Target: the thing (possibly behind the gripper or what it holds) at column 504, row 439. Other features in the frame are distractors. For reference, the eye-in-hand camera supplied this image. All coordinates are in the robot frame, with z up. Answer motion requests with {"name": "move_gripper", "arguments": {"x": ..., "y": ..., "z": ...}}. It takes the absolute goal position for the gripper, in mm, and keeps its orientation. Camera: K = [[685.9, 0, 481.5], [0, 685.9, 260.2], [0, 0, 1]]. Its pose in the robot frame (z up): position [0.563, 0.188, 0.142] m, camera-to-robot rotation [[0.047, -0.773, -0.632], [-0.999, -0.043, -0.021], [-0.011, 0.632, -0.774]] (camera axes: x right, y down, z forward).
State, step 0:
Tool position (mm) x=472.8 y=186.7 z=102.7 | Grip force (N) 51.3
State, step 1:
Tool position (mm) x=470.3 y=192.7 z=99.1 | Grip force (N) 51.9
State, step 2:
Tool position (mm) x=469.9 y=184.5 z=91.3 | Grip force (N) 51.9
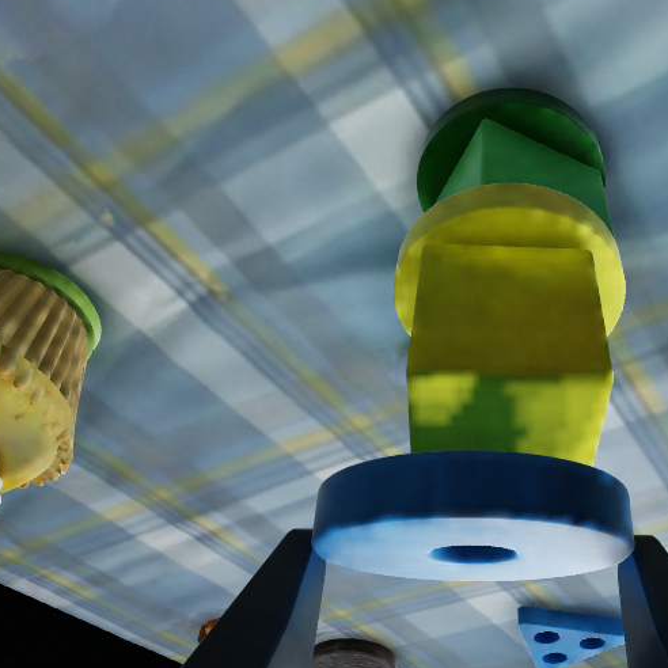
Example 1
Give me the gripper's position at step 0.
x=472.8 y=186.7 z=102.7
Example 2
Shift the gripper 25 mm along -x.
{"name": "move_gripper", "arguments": {"x": 444.9, "y": 184.5, "z": 91.3}}
